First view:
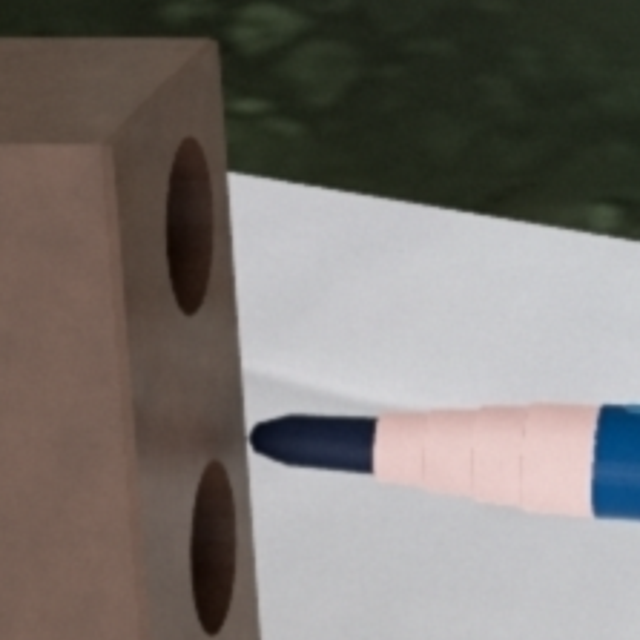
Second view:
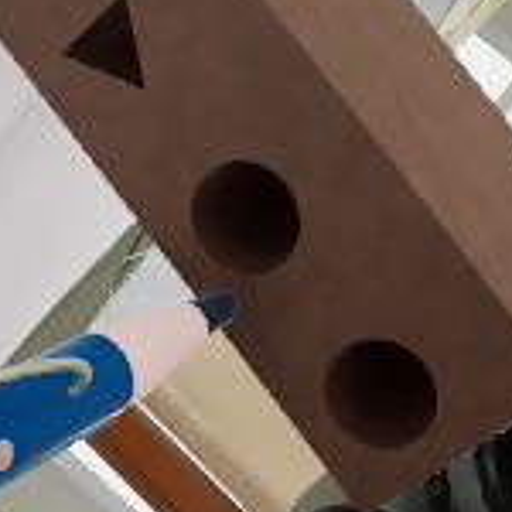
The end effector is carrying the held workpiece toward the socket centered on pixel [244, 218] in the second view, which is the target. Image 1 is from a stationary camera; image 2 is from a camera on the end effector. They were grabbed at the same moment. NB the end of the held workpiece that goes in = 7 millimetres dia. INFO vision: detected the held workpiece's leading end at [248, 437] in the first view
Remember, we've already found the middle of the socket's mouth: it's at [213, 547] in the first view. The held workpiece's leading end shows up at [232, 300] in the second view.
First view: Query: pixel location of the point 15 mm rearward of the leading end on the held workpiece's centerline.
[493, 454]
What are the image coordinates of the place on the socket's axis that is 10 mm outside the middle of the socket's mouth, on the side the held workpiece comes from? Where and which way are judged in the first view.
[376, 550]
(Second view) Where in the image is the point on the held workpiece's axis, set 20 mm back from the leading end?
[108, 368]
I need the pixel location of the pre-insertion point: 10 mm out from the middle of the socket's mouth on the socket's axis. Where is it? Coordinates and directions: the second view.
[198, 248]
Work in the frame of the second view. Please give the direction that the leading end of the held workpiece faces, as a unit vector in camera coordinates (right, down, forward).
[0.60, -0.18, 0.78]
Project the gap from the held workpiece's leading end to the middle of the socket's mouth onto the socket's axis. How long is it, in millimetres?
1 mm
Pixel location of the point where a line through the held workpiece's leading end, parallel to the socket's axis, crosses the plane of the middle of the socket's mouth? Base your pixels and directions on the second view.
[237, 296]
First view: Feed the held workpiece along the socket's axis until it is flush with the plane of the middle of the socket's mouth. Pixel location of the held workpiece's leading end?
[230, 437]
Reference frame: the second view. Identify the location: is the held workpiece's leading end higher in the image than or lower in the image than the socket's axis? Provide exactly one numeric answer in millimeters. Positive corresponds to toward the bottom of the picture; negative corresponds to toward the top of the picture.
8
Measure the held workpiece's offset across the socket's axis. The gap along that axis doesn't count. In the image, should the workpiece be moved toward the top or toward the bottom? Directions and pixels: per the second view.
Top
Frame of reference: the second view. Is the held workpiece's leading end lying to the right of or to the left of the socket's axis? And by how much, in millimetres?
0 mm
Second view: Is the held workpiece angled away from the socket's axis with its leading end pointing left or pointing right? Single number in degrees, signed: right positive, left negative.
6
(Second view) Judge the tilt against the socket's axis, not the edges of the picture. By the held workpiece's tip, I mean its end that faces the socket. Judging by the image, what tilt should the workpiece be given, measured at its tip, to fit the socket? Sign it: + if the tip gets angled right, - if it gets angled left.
-6°
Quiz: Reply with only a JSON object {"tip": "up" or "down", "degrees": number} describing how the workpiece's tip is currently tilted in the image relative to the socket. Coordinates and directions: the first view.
{"tip": "up", "degrees": 3}
